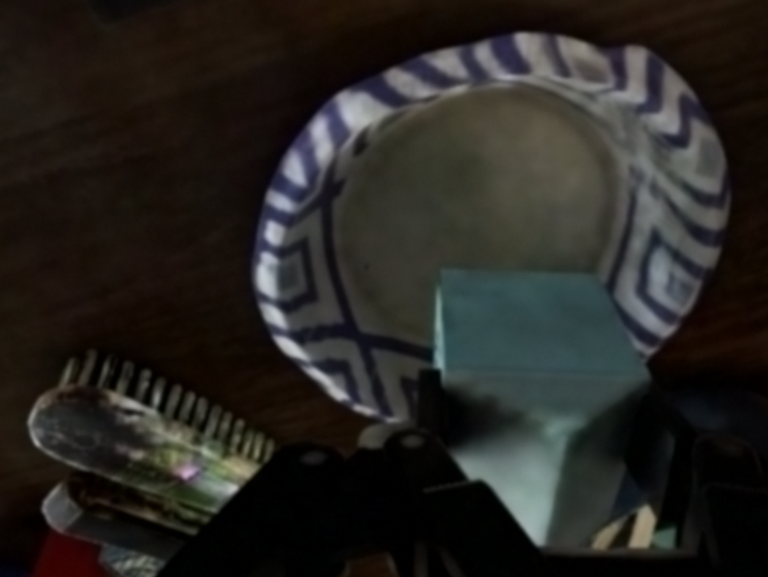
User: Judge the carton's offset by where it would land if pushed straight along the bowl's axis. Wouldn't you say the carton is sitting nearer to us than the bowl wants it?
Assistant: No

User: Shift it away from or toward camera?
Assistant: Toward

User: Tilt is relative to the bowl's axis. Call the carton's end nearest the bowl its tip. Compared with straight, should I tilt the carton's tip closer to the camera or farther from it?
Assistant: Closer to the camera.

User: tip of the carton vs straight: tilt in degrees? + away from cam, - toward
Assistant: +8.0°

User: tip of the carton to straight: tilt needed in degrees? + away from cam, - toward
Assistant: -8.0°

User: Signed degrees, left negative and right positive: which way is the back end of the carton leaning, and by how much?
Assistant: -2.6°

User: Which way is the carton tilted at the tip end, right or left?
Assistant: Right
